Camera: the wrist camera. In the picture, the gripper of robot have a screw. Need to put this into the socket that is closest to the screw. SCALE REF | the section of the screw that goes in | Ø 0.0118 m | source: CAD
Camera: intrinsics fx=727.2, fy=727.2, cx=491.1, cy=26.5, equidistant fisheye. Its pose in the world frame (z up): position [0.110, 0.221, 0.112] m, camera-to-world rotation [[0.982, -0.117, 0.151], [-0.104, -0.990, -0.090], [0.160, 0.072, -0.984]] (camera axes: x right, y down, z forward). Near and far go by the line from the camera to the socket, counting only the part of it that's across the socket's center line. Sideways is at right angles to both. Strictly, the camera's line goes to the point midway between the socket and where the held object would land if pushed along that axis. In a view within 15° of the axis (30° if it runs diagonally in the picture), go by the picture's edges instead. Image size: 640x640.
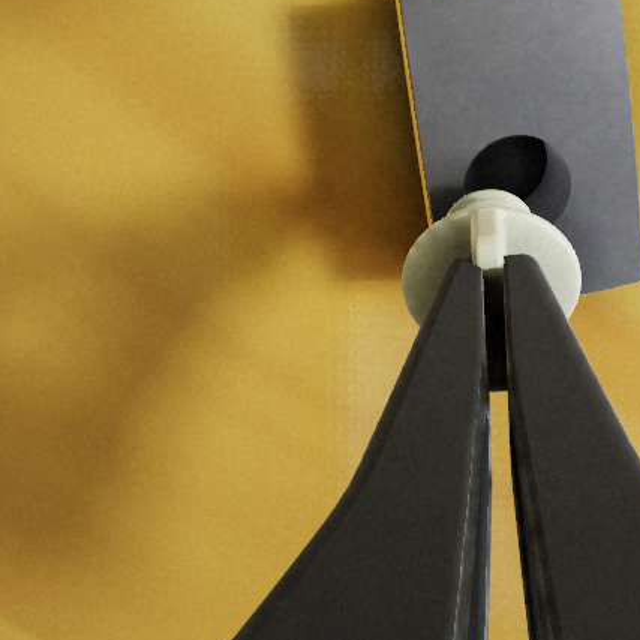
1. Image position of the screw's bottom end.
(489, 223)

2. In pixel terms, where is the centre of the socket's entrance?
(517, 188)

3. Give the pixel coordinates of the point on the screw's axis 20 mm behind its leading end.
(495, 311)

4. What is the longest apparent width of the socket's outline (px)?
110 px

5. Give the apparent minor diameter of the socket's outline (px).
102 px

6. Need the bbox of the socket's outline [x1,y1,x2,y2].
[463, 135, 570, 239]

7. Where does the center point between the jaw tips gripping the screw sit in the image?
(494, 289)

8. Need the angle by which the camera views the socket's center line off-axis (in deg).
20°

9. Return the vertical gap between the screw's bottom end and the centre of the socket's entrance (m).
0.0028 m

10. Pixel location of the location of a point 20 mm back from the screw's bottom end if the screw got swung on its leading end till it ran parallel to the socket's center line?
(519, 285)

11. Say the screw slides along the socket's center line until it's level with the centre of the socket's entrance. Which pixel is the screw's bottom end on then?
(486, 217)

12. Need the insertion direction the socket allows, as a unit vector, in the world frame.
[0.00, 0.00, -1.00]

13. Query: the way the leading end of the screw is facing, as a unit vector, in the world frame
[0.14, 0.14, -0.98]

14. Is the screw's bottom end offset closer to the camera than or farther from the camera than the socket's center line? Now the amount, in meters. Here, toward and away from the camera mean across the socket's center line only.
farther, 0.0014 m

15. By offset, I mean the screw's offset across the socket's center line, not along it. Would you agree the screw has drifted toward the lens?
No

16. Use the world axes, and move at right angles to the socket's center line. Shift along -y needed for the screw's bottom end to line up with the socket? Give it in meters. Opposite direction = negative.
-0.0034

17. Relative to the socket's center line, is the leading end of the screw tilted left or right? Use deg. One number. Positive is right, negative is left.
11

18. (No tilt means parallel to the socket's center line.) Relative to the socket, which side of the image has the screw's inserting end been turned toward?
Right

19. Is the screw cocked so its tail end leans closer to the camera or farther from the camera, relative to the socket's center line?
farther

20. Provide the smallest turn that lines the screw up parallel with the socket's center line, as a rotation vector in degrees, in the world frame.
[-8, 8, 0]

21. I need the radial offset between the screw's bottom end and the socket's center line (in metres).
0.0057 m
